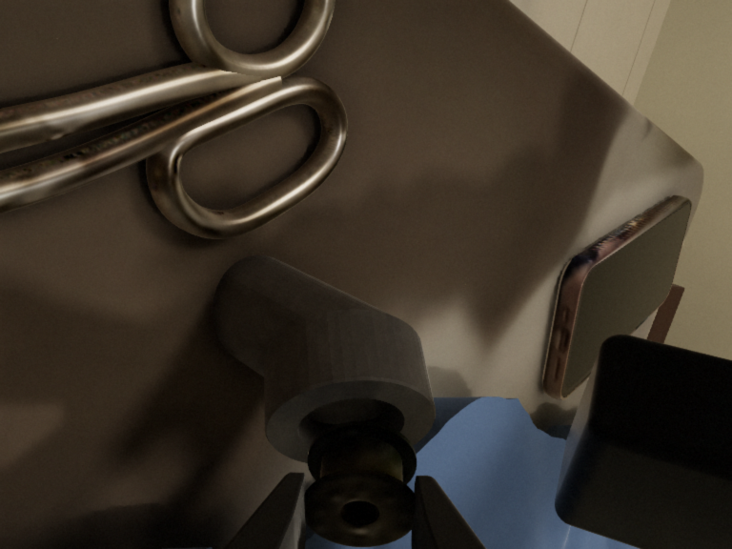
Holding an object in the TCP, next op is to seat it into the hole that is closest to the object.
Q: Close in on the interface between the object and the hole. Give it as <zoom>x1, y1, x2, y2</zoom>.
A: <zoom>290, 279, 560, 549</zoom>
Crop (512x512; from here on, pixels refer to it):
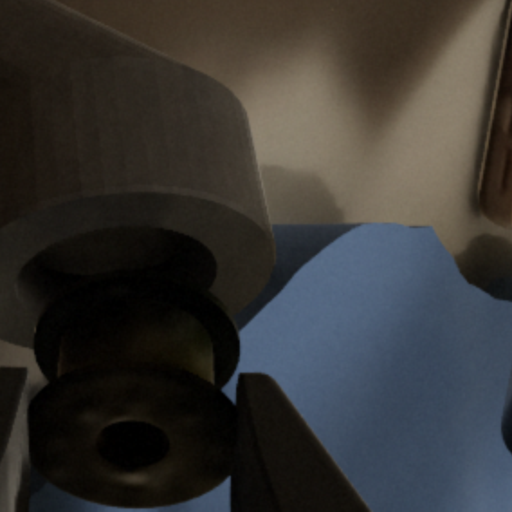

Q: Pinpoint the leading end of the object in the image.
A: (136, 342)

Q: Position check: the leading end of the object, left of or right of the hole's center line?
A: Right

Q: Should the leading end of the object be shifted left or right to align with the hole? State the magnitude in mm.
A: Left, 1.4 mm

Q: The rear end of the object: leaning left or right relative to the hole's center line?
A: Left

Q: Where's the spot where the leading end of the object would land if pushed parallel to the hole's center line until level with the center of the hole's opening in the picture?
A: (125, 244)

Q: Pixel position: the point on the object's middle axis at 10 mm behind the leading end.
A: (133, 428)

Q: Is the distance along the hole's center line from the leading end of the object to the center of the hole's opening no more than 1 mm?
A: No

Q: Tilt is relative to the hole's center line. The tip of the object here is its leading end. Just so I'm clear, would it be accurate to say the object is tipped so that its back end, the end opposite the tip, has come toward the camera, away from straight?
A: Yes

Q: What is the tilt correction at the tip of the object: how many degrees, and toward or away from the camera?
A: 14.8° toward the camera

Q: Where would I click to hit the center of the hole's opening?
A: (116, 280)

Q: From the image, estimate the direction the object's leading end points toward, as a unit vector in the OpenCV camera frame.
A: [0.03, -0.55, 0.83]

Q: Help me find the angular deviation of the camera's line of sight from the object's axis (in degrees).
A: 49.6 degrees

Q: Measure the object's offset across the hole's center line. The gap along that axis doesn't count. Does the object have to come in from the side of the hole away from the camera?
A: No

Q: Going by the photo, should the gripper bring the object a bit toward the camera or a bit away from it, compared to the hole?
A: A bit away from the camera, 7.5 mm.
